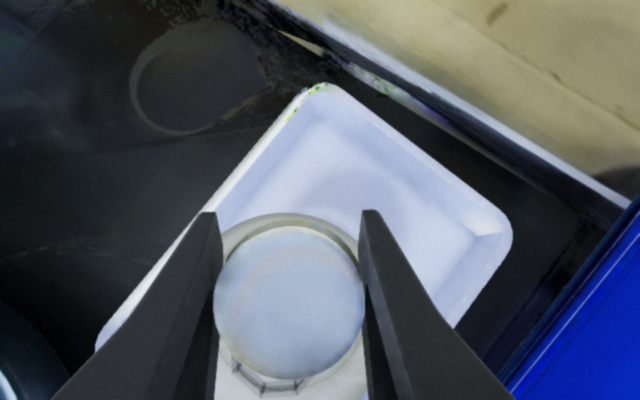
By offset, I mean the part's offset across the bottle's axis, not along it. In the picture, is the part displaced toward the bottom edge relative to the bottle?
No
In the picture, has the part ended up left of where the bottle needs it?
No
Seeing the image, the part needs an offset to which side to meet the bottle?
The left
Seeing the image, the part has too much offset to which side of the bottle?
The right
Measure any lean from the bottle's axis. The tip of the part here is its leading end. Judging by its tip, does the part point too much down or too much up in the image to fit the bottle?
up
